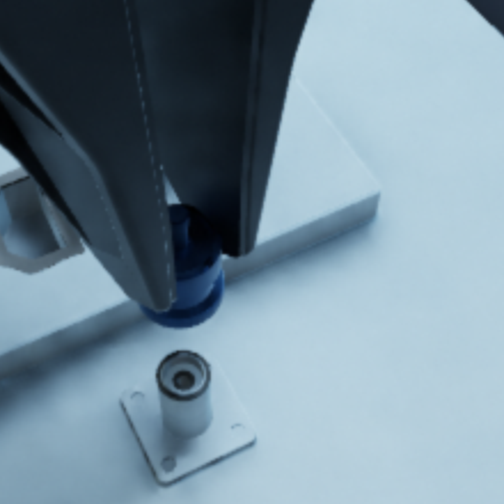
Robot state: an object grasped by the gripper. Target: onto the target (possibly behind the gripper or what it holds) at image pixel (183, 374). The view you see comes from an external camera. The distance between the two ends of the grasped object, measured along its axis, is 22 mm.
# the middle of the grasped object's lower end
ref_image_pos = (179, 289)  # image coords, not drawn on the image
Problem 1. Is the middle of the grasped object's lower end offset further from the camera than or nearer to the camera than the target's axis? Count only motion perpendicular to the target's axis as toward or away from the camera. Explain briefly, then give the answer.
Leading end at (179, 289), target at (183, 374)
Gap along the axis ≈ 7.6 mm
Pushed straight on, it lands at (181, 314)
Its miss has a component of 59.8 px further from the camera
Scale that way ≈ 5.8 px/mm
Offset = 59.8 / 5.8 = 10.3 mm
=> further
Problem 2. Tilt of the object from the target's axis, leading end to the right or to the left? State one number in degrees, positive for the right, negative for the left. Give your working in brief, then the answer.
Leading end at (179, 289)
20 mm back along its center line: (176, 219)
If it were straight, that would be at (172, 213)
The difference has a component of 2.7 px to the right
At about 7.36 px/mm, that's 2.7 / 7.36 = 0.4 mm
Its top leans asin(0.4 / 20) = 1° that way, so its leading end points to the left
=> -1
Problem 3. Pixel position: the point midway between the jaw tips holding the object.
(197, 272)
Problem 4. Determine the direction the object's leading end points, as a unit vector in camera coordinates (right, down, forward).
[0.03, 0.59, 0.81]
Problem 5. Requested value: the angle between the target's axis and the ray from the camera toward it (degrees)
26°
